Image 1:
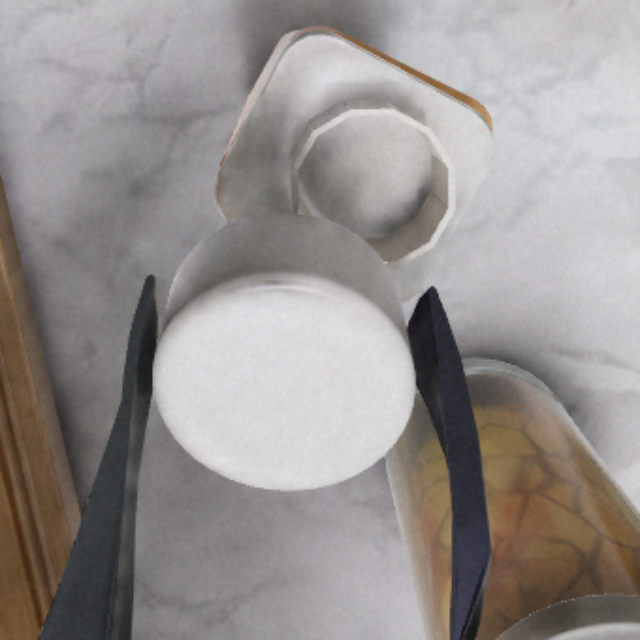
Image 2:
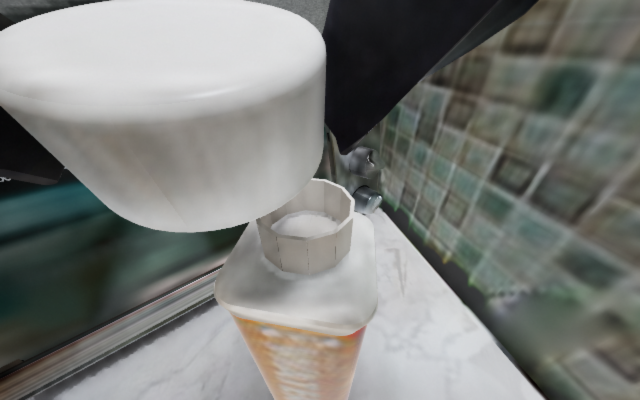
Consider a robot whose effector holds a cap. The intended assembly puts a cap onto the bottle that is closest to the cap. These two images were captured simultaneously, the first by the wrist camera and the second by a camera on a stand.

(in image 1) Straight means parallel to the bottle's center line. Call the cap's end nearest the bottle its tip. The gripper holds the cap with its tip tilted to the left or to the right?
The tip is tilted to the right.

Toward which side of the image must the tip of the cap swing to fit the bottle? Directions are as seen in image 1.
Left

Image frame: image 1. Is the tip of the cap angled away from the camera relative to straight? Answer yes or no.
no

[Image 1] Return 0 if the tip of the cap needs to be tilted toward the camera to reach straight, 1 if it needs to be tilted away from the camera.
1

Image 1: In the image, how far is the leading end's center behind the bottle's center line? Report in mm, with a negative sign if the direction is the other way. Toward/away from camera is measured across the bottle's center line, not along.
+9.4

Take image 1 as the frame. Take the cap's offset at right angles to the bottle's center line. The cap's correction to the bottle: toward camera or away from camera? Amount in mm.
Toward camera, 9.4 mm.

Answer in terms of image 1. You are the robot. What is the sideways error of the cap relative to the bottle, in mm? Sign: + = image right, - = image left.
-23.3 mm

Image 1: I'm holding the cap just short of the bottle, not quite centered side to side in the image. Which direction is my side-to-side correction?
Rightward.
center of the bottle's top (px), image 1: (373, 189)
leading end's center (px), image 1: (283, 310)
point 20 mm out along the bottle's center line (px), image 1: (387, 215)
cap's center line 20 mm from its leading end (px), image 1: (283, 395)
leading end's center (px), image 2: (222, 147)
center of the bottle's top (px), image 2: (305, 203)
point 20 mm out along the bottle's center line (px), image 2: (301, 153)
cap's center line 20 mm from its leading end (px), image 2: (182, 32)
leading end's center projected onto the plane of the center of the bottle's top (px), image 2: (251, 246)
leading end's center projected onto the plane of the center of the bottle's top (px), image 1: (282, 253)
